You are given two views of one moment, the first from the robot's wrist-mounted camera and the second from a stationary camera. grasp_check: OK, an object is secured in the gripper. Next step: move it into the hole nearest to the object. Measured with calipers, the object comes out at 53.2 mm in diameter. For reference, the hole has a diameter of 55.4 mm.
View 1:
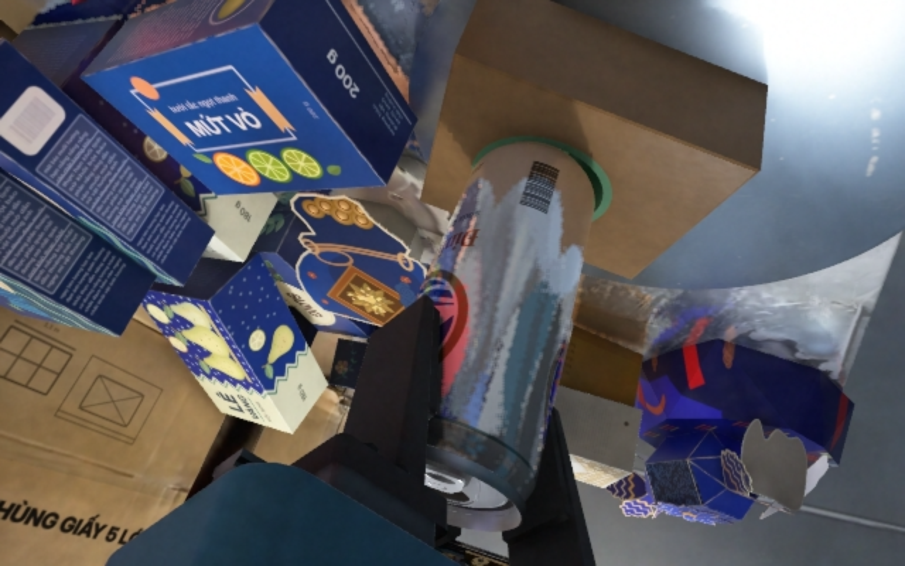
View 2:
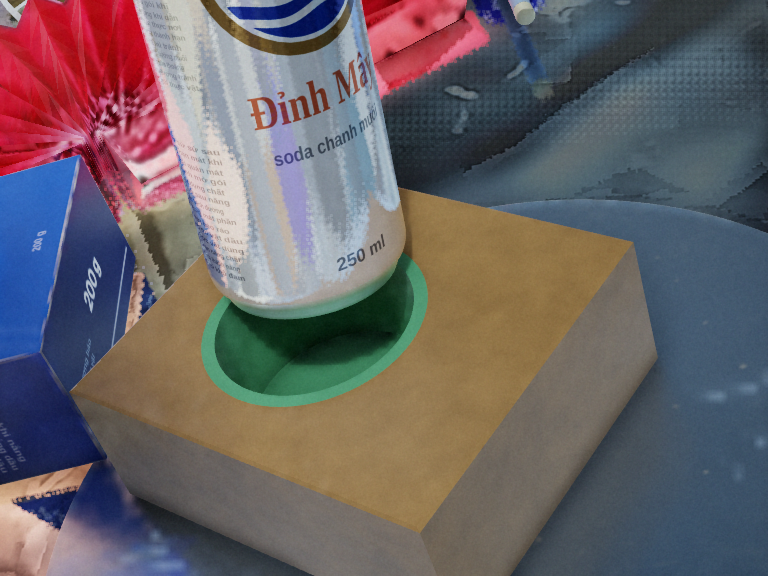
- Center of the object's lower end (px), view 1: (533, 186)
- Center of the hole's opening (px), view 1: (539, 186)
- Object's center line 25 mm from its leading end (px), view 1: (520, 226)
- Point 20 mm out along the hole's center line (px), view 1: (528, 223)
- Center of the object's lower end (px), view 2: (312, 273)
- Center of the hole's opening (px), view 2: (313, 318)
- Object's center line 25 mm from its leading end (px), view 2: (293, 191)
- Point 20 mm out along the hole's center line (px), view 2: (290, 263)
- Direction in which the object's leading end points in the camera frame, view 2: [0.18, 0.85, 0.50]
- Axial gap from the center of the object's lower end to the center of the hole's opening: 7.4 mm
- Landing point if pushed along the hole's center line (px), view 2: (321, 293)
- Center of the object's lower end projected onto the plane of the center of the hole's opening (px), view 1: (537, 172)
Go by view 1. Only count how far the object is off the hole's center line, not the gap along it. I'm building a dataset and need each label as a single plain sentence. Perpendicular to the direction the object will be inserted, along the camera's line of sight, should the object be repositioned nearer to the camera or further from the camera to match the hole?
It should be repositioned further from the camera.
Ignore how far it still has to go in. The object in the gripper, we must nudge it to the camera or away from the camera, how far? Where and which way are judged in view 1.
Away from the camera, 9.1 mm.
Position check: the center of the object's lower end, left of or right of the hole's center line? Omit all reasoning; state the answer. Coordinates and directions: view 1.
Left
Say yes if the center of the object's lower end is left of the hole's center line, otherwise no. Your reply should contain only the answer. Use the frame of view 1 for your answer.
Yes
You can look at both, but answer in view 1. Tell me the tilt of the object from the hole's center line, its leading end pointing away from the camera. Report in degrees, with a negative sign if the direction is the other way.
12
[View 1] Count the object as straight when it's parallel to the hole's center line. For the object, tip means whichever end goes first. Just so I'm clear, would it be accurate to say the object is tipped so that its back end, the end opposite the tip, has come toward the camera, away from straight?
Yes
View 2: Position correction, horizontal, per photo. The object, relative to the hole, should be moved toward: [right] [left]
Left
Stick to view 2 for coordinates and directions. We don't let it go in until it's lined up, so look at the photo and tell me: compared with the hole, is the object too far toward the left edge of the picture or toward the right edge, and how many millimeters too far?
Toward the right edge, 4.5 mm
